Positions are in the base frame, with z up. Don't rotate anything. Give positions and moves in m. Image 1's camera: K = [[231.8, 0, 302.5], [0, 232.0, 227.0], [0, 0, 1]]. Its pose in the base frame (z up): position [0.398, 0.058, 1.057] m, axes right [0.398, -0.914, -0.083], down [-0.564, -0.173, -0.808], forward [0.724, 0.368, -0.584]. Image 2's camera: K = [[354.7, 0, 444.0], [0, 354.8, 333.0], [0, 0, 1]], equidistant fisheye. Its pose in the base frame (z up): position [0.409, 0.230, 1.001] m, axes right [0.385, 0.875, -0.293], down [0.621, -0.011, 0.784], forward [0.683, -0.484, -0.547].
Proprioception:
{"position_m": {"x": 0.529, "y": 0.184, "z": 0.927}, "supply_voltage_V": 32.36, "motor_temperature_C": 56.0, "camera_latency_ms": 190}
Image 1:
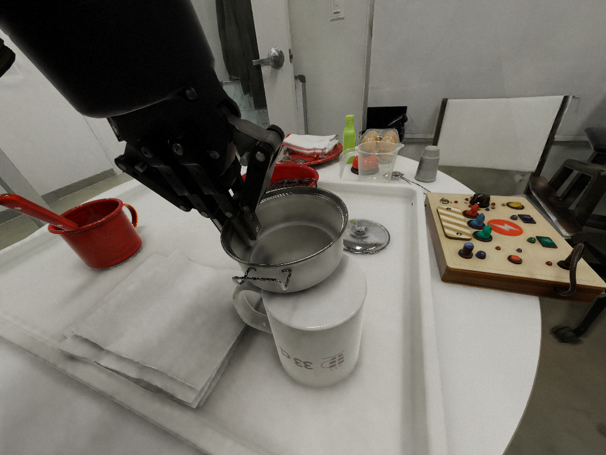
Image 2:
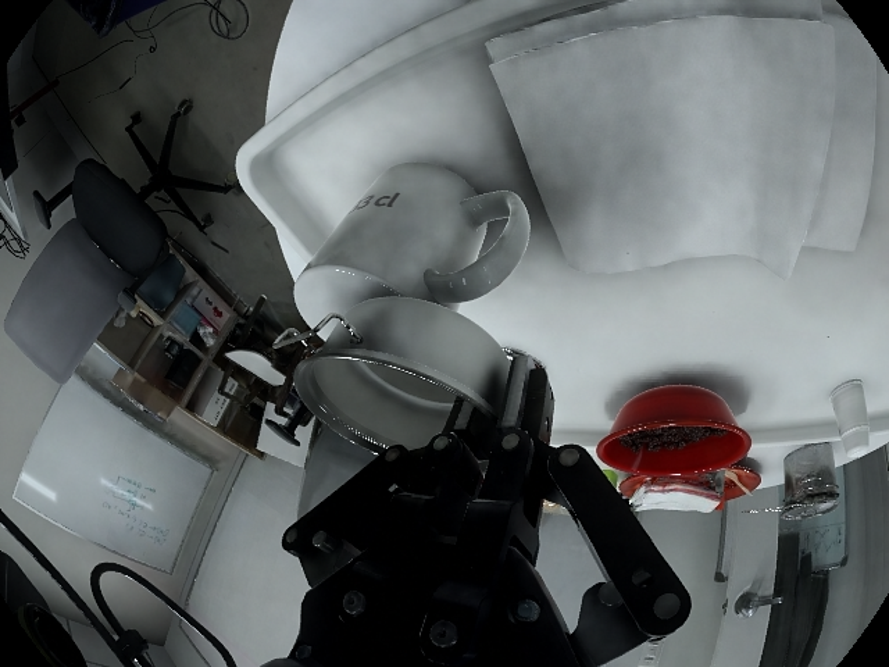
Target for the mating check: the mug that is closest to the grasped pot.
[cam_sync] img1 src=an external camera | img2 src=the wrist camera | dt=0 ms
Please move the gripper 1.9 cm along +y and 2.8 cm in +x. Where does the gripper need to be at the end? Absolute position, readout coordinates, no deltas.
{"x": 0.557, "y": 0.203, "z": 0.927}

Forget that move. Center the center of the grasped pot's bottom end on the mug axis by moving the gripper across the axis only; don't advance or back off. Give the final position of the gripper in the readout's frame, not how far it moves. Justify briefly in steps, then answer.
Now at {"x": 0.529, "y": 0.184, "z": 0.927}
Move by {"x": -0.020, "y": -0.027, "z": 0.000}
x: 0.529 - 0.020 = 0.509
y: 0.184 - 0.027 = 0.157
z: 0.927 + 0.000 = 0.927
Answer: {"x": 0.509, "y": 0.157, "z": 0.927}
